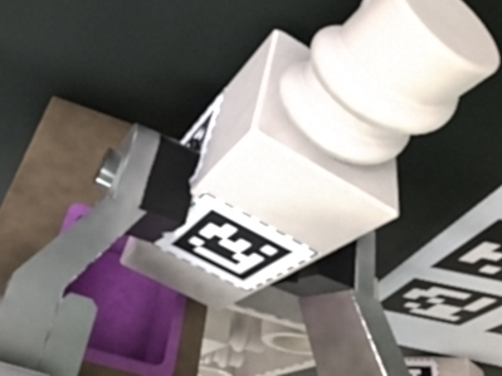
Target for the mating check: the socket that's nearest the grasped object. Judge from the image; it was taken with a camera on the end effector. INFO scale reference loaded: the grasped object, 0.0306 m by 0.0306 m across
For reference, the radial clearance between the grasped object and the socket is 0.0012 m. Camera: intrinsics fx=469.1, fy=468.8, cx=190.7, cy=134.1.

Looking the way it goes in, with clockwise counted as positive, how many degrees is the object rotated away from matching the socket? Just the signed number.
+7
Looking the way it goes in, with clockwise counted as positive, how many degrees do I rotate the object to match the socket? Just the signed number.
-7
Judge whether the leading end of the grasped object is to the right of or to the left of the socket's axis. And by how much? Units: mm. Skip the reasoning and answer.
16.0 mm right
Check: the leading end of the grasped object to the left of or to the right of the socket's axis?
right
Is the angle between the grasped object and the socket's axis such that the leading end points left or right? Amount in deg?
7 degrees left
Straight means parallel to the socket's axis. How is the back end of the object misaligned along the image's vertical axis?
Tilted up
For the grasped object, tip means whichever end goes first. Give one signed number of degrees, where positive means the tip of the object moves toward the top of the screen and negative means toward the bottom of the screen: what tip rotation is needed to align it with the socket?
2
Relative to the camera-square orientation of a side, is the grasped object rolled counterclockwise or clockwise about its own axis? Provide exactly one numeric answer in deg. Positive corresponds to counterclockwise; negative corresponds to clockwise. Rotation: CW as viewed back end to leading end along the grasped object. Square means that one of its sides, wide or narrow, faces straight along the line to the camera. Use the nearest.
+28
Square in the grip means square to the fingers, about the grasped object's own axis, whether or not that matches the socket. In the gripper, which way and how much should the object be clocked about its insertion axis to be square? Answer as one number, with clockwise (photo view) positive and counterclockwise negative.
-7°
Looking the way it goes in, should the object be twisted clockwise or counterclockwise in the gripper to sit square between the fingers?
It should be twisted counterclockwise in the gripper.
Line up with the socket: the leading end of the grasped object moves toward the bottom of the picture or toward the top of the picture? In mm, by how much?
12.3 mm down
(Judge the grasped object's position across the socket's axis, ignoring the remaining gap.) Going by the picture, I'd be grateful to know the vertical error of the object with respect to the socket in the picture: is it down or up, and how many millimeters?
Up, 12.3 mm
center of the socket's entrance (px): (118, 286)
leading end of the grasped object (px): (184, 239)
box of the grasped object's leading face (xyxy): [118, 173, 239, 312]
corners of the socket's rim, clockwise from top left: (78, 213), (186, 247), (163, 367), (35, 333)
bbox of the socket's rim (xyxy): [35, 213, 186, 367]
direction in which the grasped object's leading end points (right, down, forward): [-0.45, 0.53, 0.72]
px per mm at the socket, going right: 3.7
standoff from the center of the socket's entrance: 8.3 mm
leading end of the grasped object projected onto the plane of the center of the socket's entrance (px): (175, 248)
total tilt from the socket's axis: 7 degrees
